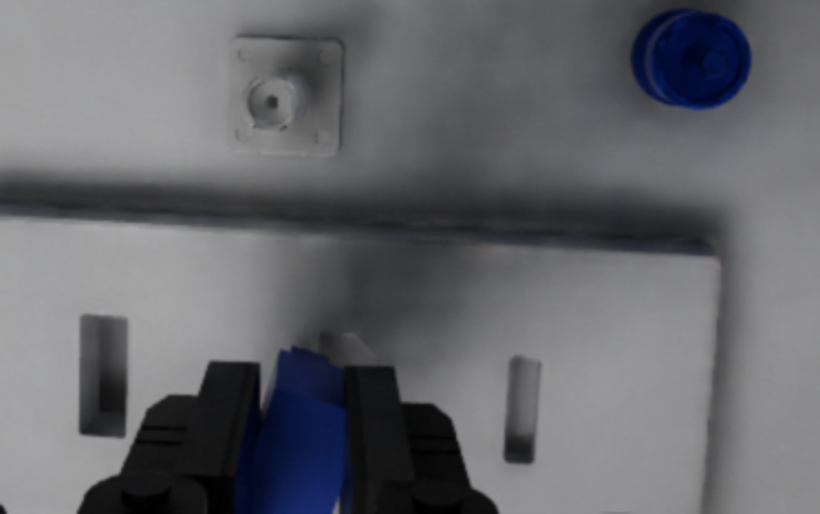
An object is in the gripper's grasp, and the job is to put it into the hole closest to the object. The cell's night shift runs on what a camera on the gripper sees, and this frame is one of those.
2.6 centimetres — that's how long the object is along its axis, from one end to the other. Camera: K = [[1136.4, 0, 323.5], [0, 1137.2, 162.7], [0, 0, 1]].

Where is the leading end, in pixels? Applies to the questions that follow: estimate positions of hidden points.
[301, 403]
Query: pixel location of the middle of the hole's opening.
[342, 392]
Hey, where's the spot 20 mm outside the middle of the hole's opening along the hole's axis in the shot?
[329, 440]
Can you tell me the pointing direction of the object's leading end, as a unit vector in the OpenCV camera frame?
[0.01, -0.14, 0.99]
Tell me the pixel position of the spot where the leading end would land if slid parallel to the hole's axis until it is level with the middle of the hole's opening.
[302, 398]
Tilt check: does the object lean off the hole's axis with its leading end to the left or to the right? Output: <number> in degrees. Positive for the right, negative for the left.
-6
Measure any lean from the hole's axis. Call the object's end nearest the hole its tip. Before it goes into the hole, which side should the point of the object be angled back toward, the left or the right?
It should be angled back toward the right.
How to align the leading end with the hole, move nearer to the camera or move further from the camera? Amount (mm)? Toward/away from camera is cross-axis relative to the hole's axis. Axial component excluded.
nearer, 3 mm
